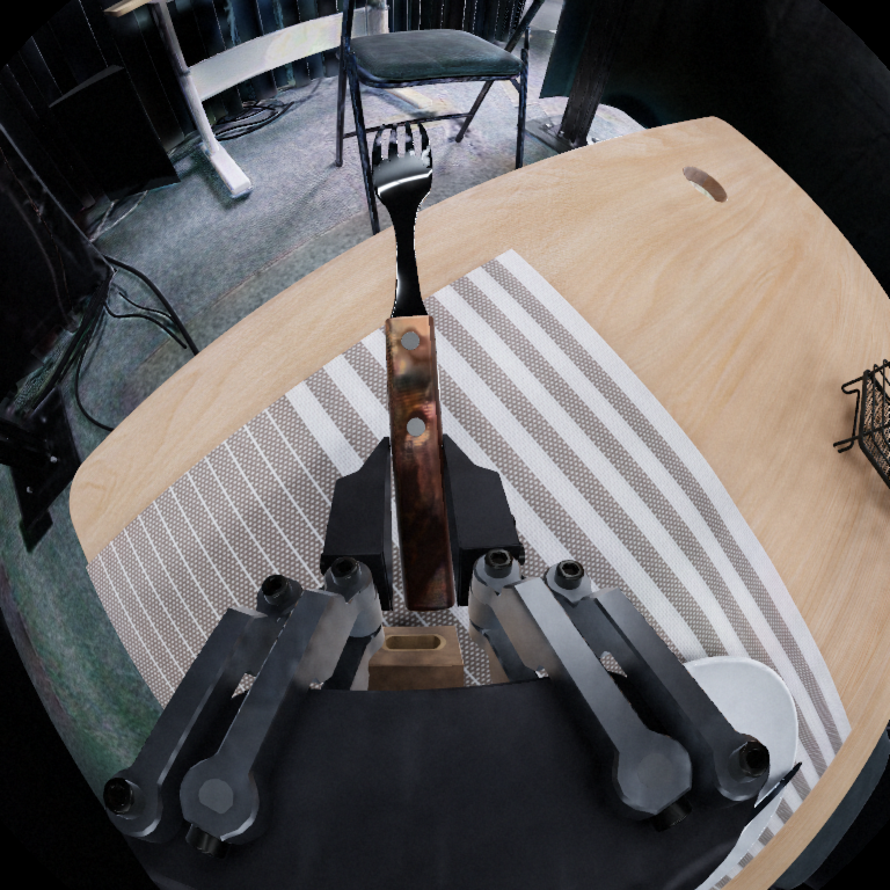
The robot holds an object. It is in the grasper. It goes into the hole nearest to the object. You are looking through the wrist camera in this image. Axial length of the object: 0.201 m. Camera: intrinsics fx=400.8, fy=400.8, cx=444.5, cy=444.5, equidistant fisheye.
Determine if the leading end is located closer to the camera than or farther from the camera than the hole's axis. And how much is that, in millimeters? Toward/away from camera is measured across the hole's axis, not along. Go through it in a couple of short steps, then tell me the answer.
Leading end at x=430, y=608, hole at x=412, y=642
Gap along the axis ≈ 9.3 mm
Pushed straight in, it lands at x=430, y=631
Its miss has a component of 10.3 px farther from the camera
Scale that way ≈ 1.23 px/mm
Offset = 10.3 / 1.23 = 8.4 mm
So: 8.4 mm farther
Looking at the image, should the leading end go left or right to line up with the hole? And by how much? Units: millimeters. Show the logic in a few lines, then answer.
Leading end at x=430, y=608, hole at x=412, y=642
Gap along the axis ≈ 9.3 mm
Pushed straight in, it lands at x=430, y=631
Its miss has a component of 18.4 px right
Scale that way ≈ 2.87 px/mm
Offset = 18.4 / 2.87 = 6.4 mm
So: 6.4 mm left
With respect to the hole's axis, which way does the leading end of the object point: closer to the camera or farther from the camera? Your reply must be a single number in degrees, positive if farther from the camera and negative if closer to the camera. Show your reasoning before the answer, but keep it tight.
If it were straight, the object would be seen about 68° from end-on
It's seen about 63° from end-on
Its tail end leans 68 - 63 = 5° closer to the camera, so its leading end points farther from the camera
So: 5
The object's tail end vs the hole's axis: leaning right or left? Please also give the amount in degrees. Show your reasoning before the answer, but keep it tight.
Leading end at x=430, y=608
50 mm back along its center line: x=419, y=468
If it were straight, that would be at x=427, y=467
The difference has a component of 8.5 px left
At about 3.03 px/mm, that's 8.5 / 3.03 = 2.8 mm
Its tail end leans asin(2.8 / 50) = 3° that way, so its leading end points right
So: 3 degrees left
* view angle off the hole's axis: 63 degrees
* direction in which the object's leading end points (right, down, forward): [0.06, 1.00, 0.07]
